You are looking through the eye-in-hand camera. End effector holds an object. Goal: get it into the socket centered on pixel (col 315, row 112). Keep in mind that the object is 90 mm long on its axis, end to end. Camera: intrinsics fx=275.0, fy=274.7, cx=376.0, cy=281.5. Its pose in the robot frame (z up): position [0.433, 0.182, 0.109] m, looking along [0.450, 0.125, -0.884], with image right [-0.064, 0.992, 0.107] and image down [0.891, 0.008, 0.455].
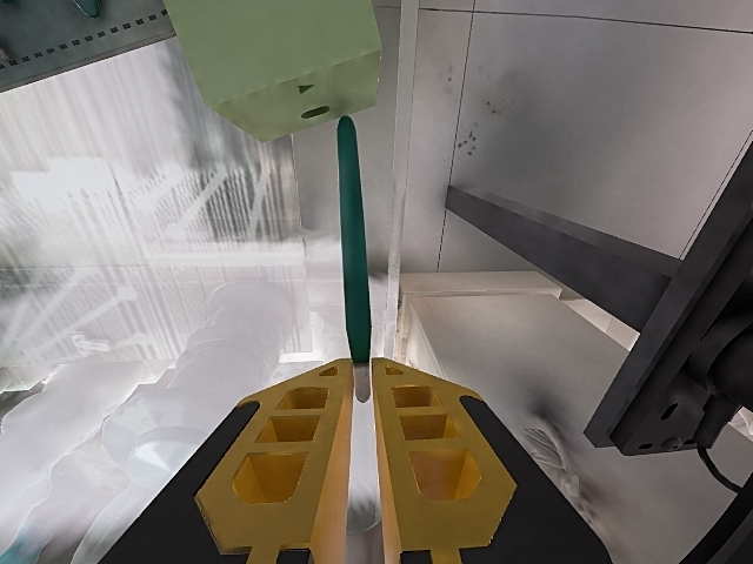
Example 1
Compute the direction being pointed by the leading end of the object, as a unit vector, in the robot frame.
[-0.97, -0.08, -0.23]

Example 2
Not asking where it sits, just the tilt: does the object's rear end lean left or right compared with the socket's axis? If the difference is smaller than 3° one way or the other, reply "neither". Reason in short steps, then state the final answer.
Leading end at [345, 117]
50 mm back along its center line: [357, 292]
If it were straight, that would be at [395, 284]
The difference has a component of 38.7 px left
At about 3.14 px/mm, that's 38.7 / 3.14 = 12.3 mm
Its rear end leans asin(12.3 / 50) = 14° that way, so its leading end points right
Answer: left

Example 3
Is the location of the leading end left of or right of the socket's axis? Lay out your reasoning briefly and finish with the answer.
Leading end at [345, 117], socket at [315, 112]
Gap along the axis ≈ 1.9 mm
Pushed straight in, it lands at [343, 109]
Its miss has a component of 27.2 px right
Scale that way ≈ 3.76 px/mm
Offset = 27.2 / 3.76 = 7.2 mm
Answer: right

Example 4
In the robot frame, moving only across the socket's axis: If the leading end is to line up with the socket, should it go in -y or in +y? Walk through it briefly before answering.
Move right ≈ -7.2 mm, along [-0.33, 0.94, -0.01]
Move away from the camera ≈ -3.9 mm, along [0.22, 0.07, -0.97]
y: -7.2 × 0.94 + -3.9 × 0.07 = -7.0 mm
Answer: -y

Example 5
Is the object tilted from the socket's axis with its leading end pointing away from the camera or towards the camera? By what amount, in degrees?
0°

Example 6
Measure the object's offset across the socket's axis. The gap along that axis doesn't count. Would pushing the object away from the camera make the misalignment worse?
Yes

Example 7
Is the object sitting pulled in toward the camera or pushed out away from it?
Pushed out away from the camera, 3.9 mm.

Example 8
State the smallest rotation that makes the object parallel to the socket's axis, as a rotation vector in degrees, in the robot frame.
[-3, -1, 14]

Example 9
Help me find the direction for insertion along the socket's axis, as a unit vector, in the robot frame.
[-0.92, -0.33, -0.23]
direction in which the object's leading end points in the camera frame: [-0.05, -0.97, -0.24]
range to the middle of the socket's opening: 8.5 cm
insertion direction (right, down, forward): [-0.29, -0.92, -0.25]
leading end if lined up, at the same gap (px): [318, 120]
